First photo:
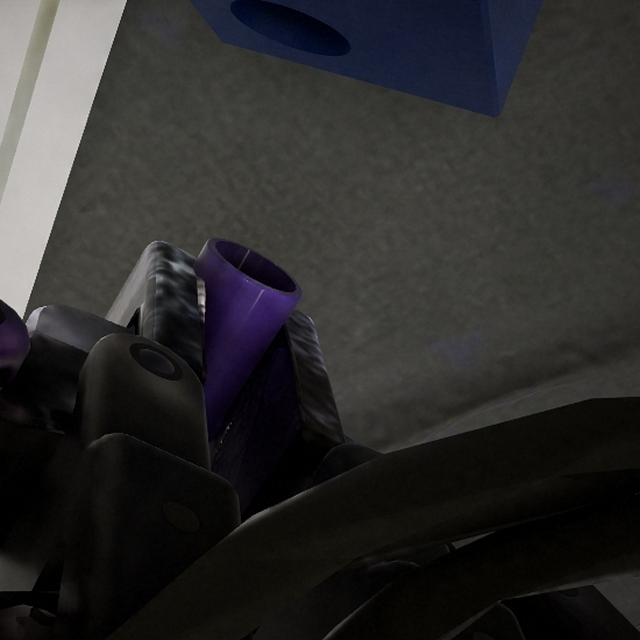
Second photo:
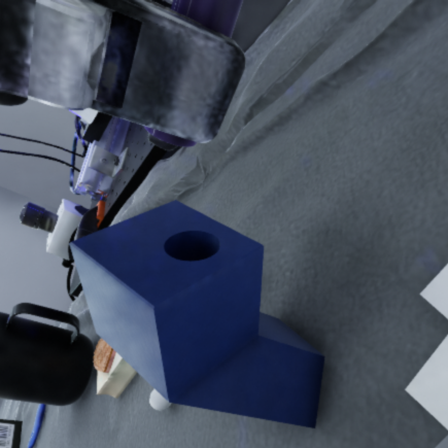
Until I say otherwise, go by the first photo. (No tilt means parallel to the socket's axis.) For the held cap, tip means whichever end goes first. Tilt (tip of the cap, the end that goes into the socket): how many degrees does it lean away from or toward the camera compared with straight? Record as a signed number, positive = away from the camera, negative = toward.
-19°

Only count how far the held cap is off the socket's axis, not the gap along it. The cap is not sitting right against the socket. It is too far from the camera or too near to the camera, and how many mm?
Too near to the camera, by 1 mm.

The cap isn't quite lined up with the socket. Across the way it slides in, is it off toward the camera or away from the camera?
toward

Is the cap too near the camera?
Yes

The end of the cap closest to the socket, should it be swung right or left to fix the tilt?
It should be swung left.

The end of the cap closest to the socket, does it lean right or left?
It leans right.

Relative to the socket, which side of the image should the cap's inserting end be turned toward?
Left

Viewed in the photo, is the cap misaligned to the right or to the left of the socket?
Right

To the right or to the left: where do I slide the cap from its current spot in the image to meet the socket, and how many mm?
To the left, 7 mm

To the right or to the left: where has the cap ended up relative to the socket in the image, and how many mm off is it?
To the right, 7 mm
